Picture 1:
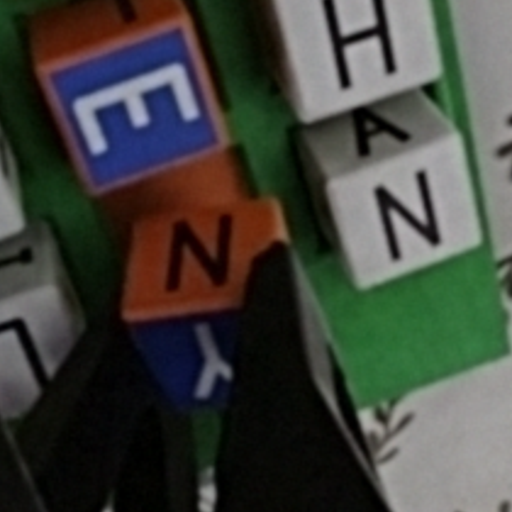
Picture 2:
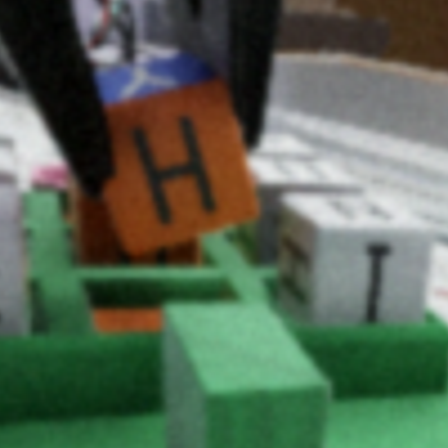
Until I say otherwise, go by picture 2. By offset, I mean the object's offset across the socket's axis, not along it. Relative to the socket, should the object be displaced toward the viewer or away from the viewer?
Toward the viewer
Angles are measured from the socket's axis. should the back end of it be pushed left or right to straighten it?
right
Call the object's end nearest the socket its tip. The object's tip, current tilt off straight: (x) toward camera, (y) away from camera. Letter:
y
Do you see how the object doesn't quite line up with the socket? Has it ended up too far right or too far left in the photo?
It's ended up too far right.
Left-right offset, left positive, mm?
-2.8 mm
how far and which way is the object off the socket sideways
2.8 mm right
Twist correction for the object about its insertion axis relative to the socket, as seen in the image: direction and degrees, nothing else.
counterclockwise 2°
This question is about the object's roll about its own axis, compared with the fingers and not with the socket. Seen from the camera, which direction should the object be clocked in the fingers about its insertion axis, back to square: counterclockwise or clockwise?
counterclockwise
